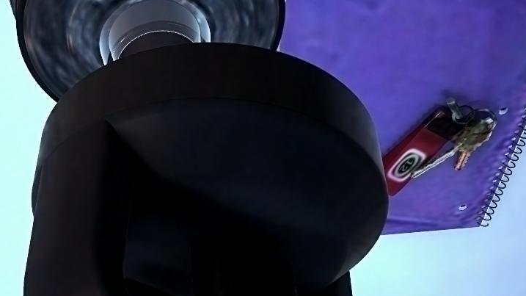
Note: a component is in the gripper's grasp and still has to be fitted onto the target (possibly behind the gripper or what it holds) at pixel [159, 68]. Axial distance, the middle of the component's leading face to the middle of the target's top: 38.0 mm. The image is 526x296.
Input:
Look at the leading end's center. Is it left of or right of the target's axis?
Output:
right
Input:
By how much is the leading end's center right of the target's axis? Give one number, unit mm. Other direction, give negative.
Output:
7
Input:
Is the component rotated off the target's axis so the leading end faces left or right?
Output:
right
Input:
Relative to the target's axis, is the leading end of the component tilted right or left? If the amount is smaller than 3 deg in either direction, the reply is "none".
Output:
right
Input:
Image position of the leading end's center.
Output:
(207, 166)
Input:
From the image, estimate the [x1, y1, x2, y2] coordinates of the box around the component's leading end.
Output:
[40, 41, 378, 253]
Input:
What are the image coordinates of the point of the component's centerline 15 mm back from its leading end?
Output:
(207, 221)
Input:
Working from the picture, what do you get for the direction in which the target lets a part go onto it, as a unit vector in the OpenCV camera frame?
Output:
[-0.11, -0.66, 0.74]
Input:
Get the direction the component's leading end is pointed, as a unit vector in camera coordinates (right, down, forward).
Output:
[0.04, -0.75, 0.66]
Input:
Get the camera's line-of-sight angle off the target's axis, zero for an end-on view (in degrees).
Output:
37 deg
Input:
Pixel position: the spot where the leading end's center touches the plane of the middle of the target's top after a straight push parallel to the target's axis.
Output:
(185, 66)
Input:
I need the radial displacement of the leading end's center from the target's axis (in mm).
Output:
7 mm
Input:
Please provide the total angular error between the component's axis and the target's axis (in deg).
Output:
11 deg
